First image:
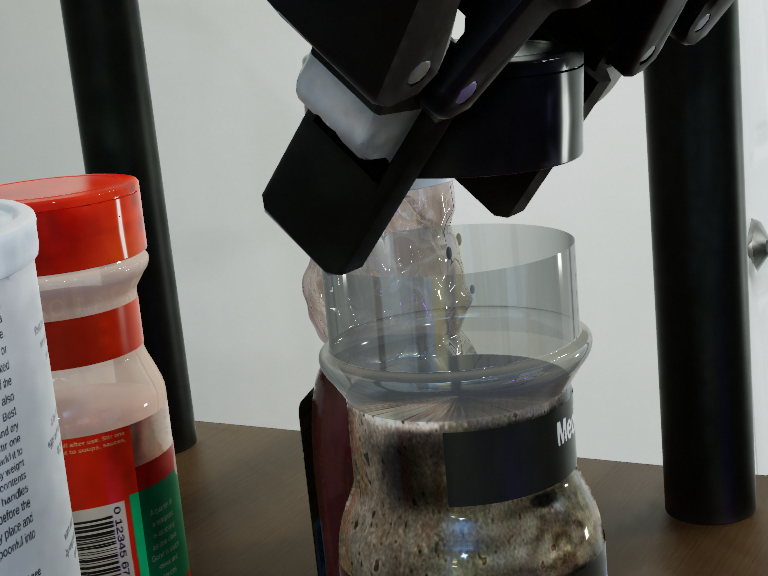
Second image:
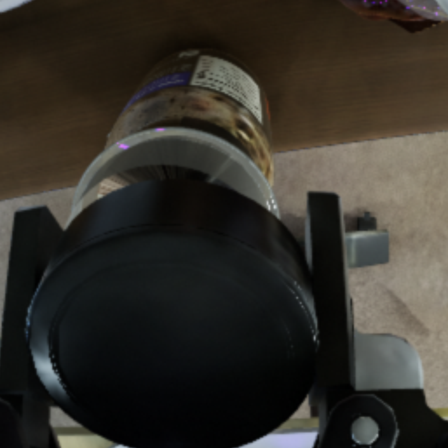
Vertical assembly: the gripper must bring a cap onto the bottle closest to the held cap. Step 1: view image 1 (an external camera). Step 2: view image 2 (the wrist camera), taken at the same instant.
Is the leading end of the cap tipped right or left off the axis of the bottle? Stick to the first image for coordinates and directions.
left

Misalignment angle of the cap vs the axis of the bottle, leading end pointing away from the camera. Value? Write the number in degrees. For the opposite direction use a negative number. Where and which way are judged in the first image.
2

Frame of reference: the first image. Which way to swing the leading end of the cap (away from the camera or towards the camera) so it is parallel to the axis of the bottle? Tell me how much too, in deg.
towards, 2 degrees

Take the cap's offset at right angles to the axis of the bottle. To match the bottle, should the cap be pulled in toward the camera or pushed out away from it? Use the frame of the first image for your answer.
Pulled in
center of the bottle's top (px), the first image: (453, 336)
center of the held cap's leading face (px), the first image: (444, 153)
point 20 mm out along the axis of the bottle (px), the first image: (445, 233)
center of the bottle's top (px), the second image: (173, 231)
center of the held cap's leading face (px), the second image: (179, 297)
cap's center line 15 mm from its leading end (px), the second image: (172, 346)
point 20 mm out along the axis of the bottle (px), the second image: (164, 271)
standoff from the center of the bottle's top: 34.3 mm
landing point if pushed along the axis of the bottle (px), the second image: (192, 222)
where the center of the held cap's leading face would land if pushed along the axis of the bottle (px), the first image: (458, 329)

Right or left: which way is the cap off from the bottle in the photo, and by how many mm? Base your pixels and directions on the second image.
Right, 4.1 mm

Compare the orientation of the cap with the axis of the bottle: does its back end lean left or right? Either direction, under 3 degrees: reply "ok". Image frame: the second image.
ok

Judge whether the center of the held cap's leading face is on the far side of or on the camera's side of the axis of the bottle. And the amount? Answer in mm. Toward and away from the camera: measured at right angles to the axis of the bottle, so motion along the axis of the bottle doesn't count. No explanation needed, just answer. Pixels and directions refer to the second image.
camera's side, 3.4 mm

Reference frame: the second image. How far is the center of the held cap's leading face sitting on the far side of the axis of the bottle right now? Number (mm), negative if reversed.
-3.4
